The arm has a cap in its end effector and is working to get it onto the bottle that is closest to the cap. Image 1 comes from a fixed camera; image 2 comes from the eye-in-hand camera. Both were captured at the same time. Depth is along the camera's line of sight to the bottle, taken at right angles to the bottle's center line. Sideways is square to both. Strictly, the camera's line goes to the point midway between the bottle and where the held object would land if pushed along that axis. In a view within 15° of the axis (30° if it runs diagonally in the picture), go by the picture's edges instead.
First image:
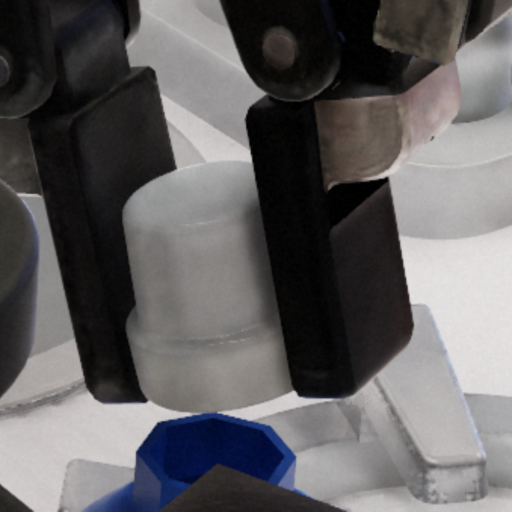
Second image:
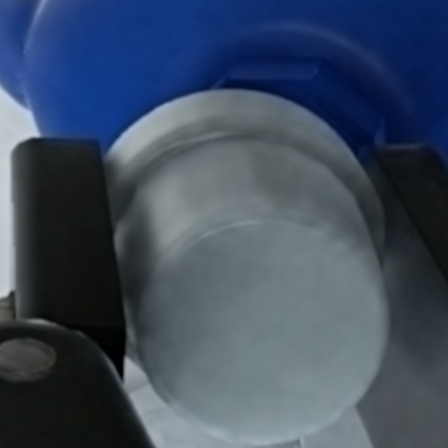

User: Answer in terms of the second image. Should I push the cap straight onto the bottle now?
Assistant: Not yet. Swing the cap's back end 14 degrees left and 8 degrees away from the camera, pivoting on its leading end. Shift the cap 1.8 mm right and 1.4 mm toward the camera. Then slide it straight on.
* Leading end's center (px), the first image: (240, 366)
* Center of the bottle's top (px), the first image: (215, 453)
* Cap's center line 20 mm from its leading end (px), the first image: (205, 219)
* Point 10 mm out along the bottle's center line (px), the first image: (220, 384)
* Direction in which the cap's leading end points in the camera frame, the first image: [0.21, 0.90, 0.37]
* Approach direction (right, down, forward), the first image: [-0.06, 0.88, 0.46]
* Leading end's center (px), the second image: (226, 227)
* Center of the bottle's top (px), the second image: (273, 176)
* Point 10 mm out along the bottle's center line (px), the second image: (256, 212)
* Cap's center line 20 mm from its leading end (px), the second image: (256, 312)
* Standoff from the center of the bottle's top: 12.9 mm
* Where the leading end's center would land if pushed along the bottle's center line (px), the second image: (249, 180)
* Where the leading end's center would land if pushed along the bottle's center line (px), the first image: (233, 455)
